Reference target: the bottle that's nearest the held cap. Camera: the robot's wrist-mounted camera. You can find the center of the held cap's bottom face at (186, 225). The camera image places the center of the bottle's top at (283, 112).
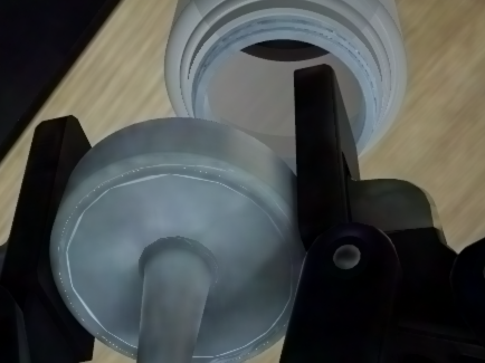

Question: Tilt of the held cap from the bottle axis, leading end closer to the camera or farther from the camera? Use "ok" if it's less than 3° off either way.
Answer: ok
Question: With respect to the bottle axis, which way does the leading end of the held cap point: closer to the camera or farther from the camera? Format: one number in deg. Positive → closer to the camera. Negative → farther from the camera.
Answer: 0
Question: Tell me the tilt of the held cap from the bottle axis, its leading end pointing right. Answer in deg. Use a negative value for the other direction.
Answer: 0
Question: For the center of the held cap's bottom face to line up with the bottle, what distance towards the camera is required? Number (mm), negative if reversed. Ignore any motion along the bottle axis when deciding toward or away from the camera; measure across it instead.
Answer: 2
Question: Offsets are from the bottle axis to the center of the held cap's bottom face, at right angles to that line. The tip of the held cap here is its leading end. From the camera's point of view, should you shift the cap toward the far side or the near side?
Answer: The near side
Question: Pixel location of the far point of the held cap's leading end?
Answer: (179, 325)
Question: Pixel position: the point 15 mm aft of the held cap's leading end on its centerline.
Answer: (175, 290)
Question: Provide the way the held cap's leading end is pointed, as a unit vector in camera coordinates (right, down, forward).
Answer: [0.11, -0.36, 0.93]
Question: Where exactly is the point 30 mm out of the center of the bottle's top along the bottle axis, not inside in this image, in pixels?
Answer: (282, 208)
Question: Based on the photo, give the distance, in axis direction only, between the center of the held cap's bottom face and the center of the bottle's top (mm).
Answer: 34
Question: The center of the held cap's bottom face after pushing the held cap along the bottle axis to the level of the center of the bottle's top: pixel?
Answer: (203, 112)
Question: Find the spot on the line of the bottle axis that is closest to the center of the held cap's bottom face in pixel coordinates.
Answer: (281, 225)
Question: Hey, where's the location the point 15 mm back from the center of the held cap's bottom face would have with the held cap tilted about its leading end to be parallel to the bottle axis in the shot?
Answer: (176, 289)
